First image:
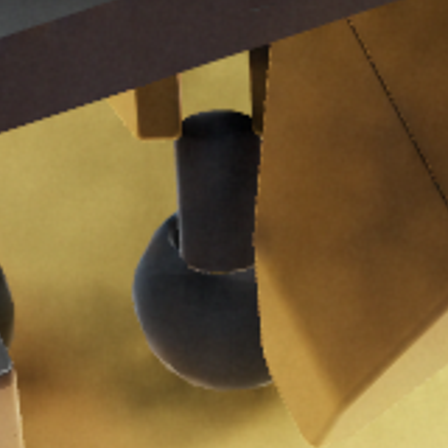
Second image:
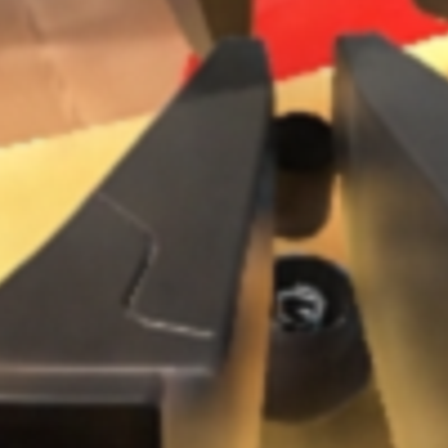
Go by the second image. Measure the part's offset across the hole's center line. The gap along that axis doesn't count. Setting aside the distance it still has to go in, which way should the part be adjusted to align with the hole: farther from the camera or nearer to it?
Nearer

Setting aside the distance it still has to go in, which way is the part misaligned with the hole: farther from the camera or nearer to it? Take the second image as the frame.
Farther

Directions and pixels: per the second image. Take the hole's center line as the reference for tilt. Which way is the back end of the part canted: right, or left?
It's canted left.

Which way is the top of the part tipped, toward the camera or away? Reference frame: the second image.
toward

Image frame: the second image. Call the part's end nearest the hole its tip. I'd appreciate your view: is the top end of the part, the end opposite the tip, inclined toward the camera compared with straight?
Yes

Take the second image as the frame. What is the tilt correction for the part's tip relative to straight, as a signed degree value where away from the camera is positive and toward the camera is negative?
-12.5°

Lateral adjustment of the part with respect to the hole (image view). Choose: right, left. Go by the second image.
Right

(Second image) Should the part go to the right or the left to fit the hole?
It should go to the right.

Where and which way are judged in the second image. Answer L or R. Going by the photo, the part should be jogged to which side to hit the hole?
R
